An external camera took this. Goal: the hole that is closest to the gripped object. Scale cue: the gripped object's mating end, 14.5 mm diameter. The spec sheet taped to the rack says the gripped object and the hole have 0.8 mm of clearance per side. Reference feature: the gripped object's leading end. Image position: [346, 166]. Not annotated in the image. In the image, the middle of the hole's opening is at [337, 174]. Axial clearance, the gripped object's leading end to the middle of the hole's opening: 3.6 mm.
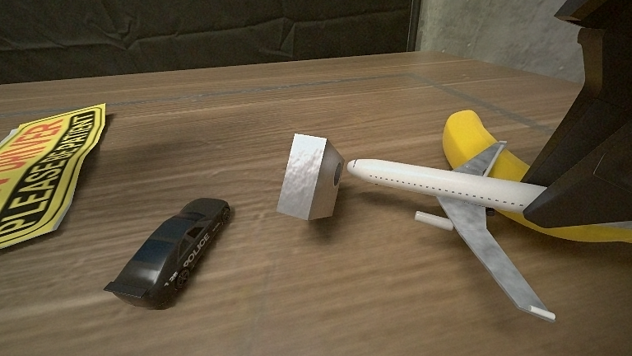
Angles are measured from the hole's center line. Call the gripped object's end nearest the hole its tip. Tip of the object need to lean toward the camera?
Yes
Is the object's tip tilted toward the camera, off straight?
No.
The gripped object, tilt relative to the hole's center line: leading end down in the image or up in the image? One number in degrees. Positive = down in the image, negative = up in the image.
0
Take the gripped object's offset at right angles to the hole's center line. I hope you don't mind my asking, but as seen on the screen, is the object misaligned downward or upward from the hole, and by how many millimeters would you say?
Upward, 6.6 mm
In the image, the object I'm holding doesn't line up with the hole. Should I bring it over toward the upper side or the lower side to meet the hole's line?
lower
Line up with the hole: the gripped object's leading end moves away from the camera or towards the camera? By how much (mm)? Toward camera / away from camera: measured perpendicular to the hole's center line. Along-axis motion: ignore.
Hard to tell from this view: somewhere between 9.0 mm towards and 4.0 mm away. I'd look again from closer, or from another side.
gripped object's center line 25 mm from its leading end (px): [384, 173]
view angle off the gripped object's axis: 74°
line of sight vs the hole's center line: 77°
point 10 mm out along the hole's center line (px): [352, 177]
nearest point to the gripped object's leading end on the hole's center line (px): [342, 175]
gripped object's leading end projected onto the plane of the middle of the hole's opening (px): [341, 165]
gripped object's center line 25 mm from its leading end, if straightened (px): [384, 173]
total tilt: 6°
